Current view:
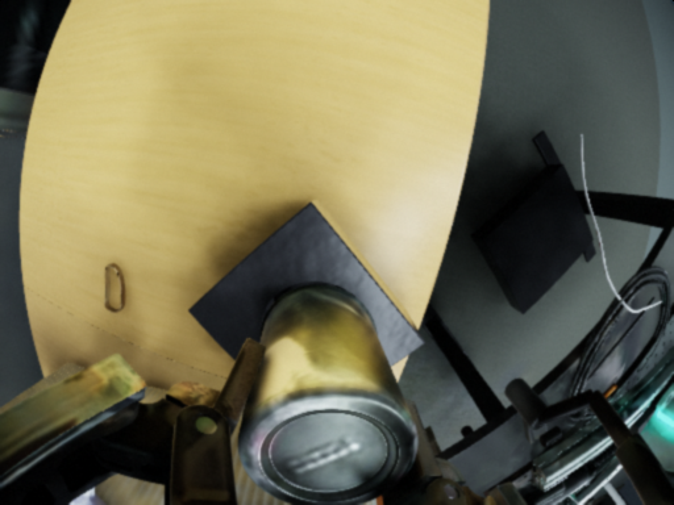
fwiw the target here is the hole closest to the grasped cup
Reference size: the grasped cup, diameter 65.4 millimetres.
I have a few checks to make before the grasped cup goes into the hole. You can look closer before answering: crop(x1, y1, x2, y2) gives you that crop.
crop(160, 165, 500, 505)
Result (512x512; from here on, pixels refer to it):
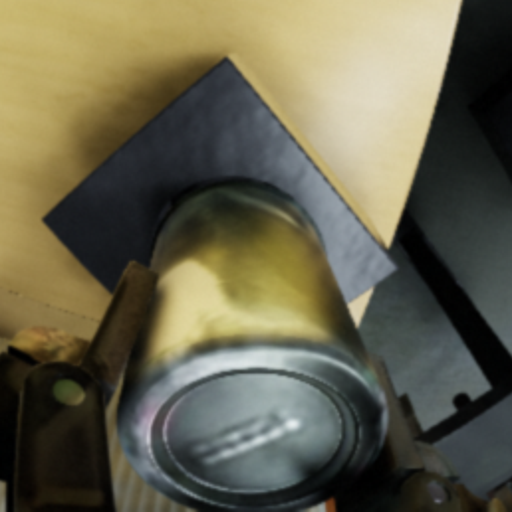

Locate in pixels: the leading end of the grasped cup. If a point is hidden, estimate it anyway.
(238, 266)

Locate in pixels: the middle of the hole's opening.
(236, 257)

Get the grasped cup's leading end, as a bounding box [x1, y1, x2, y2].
[150, 180, 326, 342]

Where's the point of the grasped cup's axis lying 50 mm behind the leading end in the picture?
(244, 334)

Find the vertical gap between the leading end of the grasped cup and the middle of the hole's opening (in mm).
8 mm

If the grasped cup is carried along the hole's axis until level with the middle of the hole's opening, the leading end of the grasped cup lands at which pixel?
(240, 256)

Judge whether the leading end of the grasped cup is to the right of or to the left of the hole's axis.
right

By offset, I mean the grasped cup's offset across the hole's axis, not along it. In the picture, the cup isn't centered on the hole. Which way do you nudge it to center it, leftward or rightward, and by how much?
Leftward, 1 mm

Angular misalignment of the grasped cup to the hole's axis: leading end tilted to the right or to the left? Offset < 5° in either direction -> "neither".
neither

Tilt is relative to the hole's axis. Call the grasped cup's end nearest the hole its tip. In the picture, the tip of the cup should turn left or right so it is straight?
right

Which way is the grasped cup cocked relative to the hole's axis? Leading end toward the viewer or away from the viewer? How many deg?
away, 9°

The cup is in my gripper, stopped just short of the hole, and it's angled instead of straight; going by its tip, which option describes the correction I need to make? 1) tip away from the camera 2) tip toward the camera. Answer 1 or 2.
2

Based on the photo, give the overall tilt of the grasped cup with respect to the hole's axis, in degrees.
10°

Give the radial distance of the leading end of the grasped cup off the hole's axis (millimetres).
2 mm
